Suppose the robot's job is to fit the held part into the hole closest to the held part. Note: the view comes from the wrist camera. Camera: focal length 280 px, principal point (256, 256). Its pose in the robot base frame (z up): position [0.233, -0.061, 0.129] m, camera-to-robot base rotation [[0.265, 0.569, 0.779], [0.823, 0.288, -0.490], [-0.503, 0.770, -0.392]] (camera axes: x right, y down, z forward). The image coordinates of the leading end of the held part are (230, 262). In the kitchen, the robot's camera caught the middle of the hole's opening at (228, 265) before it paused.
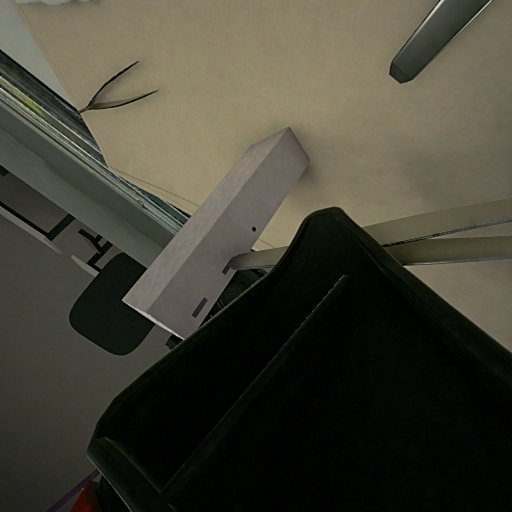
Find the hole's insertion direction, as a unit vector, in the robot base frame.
[0.44, -0.90, 0.00]

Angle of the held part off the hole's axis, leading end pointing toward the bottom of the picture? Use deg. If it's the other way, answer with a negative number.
+6.1

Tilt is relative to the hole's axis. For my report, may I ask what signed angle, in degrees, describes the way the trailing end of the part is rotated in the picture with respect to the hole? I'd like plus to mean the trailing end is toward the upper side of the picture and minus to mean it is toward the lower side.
+6.1°

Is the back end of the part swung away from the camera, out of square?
Yes

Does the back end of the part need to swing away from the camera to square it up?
No

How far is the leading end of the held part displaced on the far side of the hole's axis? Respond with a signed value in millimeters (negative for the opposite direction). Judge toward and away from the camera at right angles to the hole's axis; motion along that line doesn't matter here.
-3

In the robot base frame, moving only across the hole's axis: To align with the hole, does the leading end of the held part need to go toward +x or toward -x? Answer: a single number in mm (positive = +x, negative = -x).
+3

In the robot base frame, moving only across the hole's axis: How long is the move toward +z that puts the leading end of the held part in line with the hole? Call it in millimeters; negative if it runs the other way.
-1

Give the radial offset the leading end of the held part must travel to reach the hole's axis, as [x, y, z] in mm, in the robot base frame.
[2.9, 1.4, -0.7]
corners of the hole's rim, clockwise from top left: (232, 255), (236, 259), (225, 275), (221, 271)
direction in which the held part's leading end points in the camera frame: [-0.72, 0.09, 0.69]
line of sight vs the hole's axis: 33.0°
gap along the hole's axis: 6 mm
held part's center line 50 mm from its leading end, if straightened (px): (319, 266)
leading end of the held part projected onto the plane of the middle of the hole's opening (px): (223, 262)
